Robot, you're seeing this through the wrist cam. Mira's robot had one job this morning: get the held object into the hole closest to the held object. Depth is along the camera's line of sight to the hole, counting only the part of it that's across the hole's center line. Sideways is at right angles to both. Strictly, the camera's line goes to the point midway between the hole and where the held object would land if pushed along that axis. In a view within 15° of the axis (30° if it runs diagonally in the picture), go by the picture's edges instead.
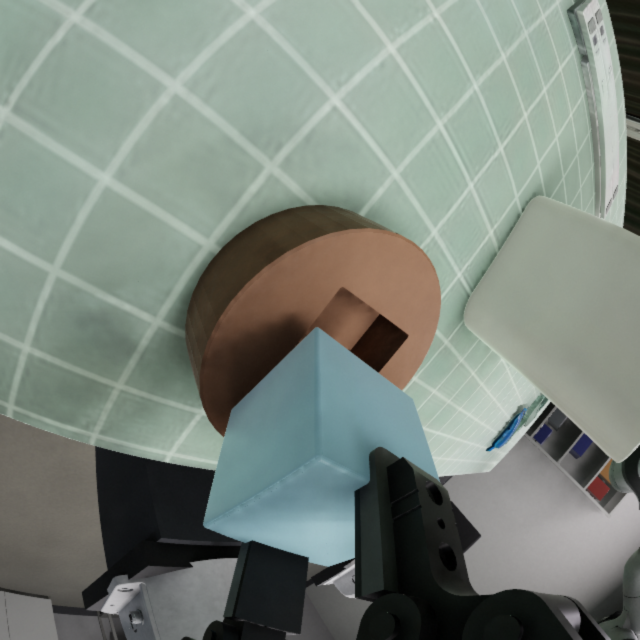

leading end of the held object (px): (321, 406)
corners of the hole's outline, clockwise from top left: (341, 285), (409, 335), (338, 418), (255, 398)
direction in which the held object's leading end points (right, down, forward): [-0.01, -0.48, 0.88]
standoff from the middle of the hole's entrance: 16 mm
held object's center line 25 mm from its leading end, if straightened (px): (356, 455)
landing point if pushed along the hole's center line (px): (303, 379)
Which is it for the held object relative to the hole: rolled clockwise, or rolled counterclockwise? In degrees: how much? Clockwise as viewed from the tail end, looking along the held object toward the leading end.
0.3° clockwise
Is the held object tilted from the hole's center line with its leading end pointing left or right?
right
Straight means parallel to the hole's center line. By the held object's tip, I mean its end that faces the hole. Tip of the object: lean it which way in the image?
Left
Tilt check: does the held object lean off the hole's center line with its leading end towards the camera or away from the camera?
away
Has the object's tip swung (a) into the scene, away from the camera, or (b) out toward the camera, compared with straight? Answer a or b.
a
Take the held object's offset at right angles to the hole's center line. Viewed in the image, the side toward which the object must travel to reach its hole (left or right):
Right
